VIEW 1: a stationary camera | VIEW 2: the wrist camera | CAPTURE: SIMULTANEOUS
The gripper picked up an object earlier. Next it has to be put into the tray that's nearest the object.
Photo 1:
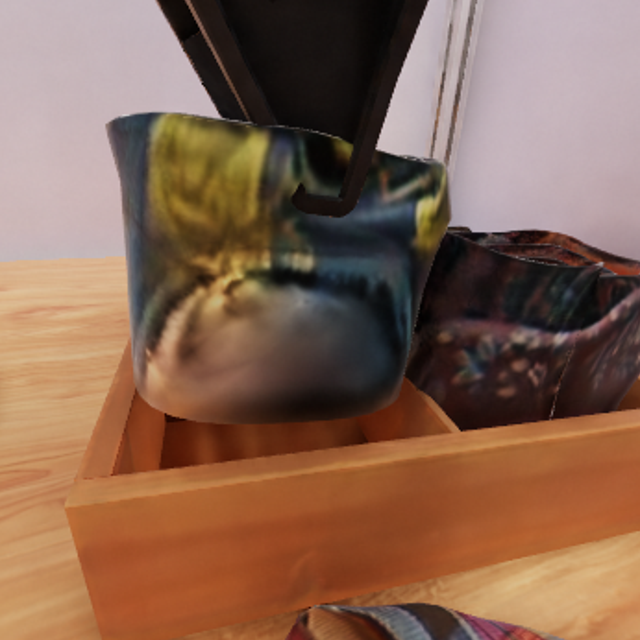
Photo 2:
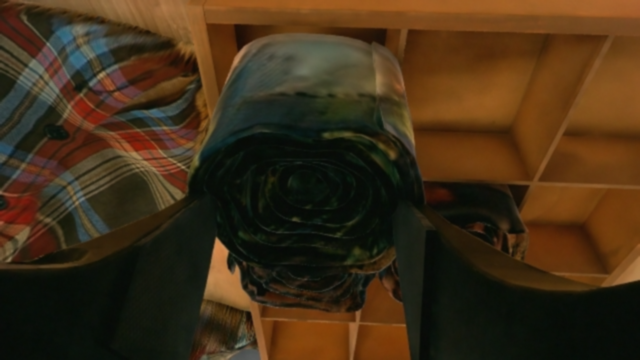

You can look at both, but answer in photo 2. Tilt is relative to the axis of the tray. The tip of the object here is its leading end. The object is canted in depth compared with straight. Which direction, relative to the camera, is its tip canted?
Toward the camera
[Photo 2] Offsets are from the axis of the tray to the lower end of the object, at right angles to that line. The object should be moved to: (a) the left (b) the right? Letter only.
a
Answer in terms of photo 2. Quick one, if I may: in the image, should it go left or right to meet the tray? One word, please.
left
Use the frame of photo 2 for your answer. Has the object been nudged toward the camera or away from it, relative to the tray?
Toward it
